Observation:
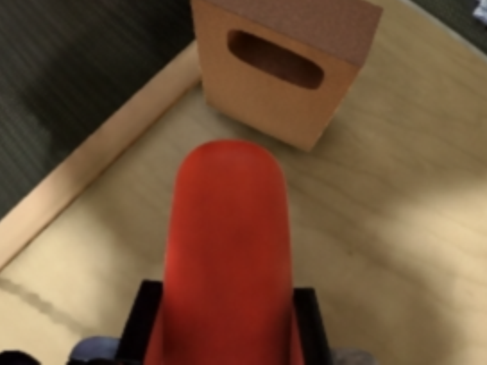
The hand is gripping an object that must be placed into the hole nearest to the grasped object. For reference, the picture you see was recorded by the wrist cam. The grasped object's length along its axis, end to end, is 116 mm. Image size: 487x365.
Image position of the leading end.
(232, 140)

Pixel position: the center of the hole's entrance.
(273, 60)

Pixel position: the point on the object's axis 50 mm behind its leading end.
(227, 295)

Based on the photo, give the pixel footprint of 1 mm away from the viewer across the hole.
1.4

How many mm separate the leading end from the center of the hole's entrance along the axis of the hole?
29.8 mm

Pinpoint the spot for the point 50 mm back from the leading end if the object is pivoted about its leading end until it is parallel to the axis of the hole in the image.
(154, 280)

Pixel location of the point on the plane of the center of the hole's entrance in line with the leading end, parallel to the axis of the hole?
(271, 66)

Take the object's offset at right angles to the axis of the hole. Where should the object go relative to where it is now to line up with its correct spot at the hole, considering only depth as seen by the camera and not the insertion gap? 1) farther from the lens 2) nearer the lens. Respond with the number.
2

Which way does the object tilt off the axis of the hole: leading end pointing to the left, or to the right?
Left

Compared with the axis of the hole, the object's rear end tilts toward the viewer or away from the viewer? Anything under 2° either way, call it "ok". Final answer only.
Away
